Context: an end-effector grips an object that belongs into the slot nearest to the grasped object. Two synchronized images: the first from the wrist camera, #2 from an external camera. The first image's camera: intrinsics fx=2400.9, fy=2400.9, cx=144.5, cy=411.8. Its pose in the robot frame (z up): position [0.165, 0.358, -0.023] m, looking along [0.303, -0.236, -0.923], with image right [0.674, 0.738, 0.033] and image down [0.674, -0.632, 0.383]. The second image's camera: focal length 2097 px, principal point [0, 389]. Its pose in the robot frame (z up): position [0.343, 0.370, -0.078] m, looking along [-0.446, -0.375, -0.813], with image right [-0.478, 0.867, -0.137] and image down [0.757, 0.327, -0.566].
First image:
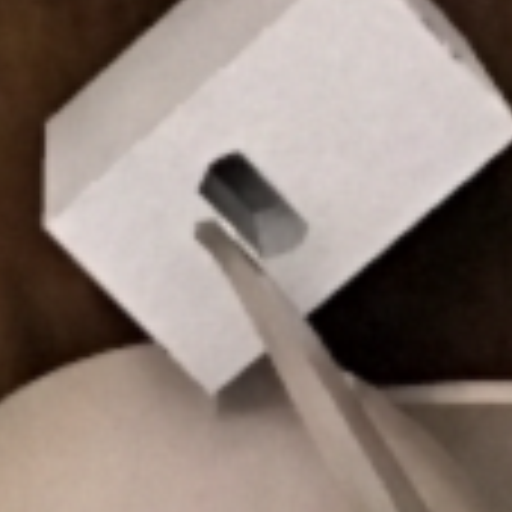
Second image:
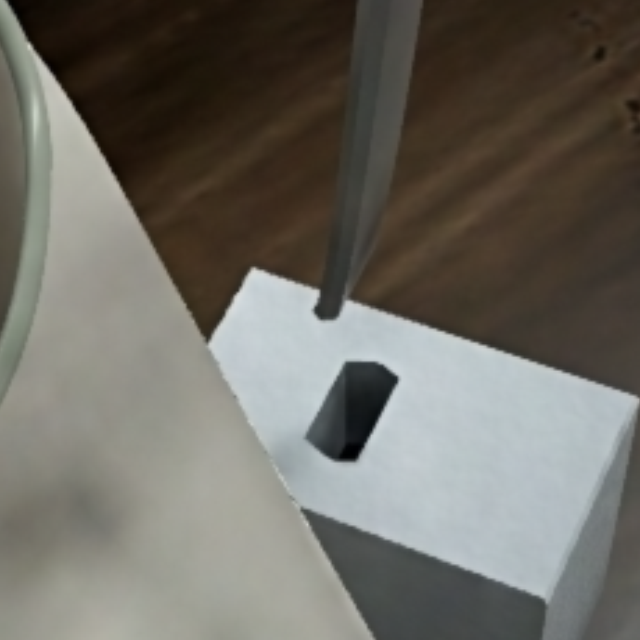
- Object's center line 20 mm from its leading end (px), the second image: [360, 159]
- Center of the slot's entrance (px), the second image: [351, 409]
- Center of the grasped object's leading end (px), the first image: [231, 255]
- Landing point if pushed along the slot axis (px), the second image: [343, 383]

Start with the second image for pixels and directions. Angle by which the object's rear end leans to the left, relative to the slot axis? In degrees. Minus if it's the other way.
-5

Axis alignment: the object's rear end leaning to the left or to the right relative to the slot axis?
Right
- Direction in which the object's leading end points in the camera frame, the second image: [0.06, 0.51, 0.86]
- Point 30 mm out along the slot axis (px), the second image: [351, 223]

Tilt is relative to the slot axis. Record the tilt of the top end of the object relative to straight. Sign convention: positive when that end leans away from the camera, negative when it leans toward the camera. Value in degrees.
-4°

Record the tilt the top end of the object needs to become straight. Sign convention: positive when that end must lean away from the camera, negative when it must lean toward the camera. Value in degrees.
4°
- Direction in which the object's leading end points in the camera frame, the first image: [-0.13, -0.33, 0.93]
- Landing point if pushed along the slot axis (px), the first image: [221, 202]
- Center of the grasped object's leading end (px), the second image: [342, 284]
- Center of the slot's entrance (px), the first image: [252, 207]

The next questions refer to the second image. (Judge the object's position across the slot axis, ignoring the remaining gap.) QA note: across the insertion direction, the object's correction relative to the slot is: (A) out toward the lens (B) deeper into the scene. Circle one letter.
A

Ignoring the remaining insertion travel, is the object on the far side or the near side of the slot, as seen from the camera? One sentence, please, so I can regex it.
It is on the far side.
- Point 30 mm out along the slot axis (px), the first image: [277, 308]
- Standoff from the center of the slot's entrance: 0.0167 m
